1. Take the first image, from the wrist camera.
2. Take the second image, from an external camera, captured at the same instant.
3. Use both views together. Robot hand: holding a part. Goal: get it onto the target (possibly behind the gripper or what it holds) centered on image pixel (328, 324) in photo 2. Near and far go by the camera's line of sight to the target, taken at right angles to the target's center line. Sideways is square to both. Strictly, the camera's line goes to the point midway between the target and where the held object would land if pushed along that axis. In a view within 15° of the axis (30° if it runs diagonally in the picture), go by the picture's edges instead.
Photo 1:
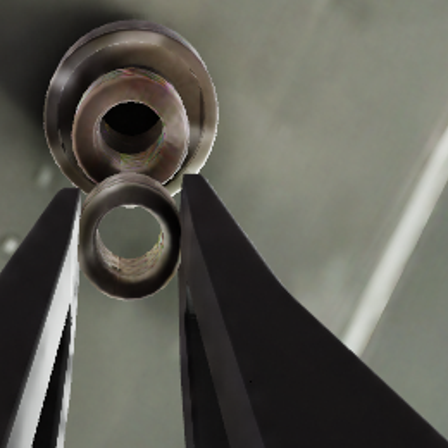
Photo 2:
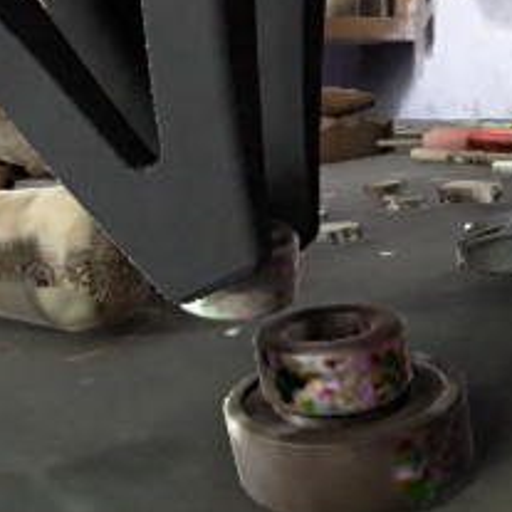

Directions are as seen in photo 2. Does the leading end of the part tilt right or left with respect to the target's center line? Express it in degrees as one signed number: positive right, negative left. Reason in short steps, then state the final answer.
Leading end at (236, 300)
10 mm back along its center line: (235, 221)
If it were straight, that would be at (226, 220)
The difference has a component of 9.5 px right
At about 7.85 px/mm, that's 9.5 / 7.85 = 1.2 mm
Its tail end leans asin(1.2 / 10) = 7° that way, so its leading end points left
Final answer: -7
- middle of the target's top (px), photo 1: (130, 136)
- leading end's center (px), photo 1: (129, 224)
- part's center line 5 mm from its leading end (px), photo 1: (129, 234)
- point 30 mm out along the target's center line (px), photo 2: (307, 67)
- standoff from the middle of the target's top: 2.5 mm
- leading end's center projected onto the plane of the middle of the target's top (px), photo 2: (239, 320)
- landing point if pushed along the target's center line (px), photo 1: (129, 218)
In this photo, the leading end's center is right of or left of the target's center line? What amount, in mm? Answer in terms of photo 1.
left, 0.2 mm
